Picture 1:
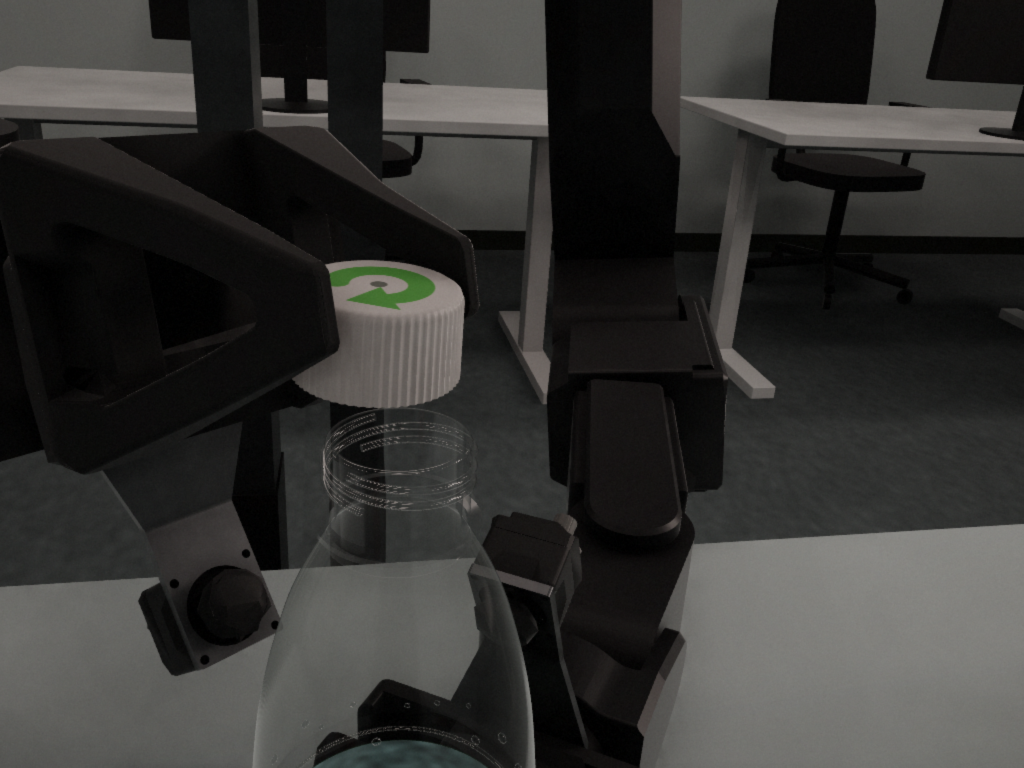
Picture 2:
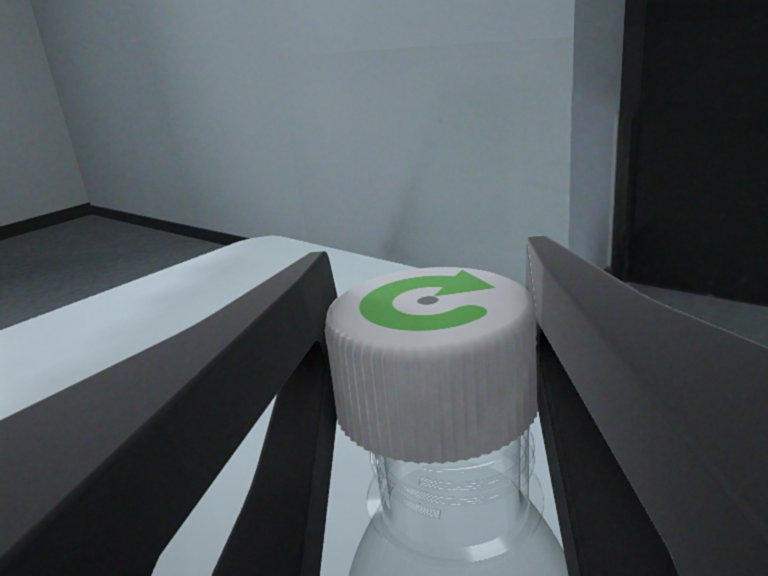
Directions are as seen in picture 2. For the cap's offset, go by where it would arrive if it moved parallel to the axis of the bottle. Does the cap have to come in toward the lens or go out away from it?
out
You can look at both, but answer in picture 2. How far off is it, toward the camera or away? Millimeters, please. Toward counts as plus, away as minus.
+9 mm
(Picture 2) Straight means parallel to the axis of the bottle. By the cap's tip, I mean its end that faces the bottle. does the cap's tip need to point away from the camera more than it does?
yes
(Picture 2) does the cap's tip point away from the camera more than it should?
no
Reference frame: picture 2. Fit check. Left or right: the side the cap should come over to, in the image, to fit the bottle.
Right
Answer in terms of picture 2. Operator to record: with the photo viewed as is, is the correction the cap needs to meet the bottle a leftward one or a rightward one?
Rightward
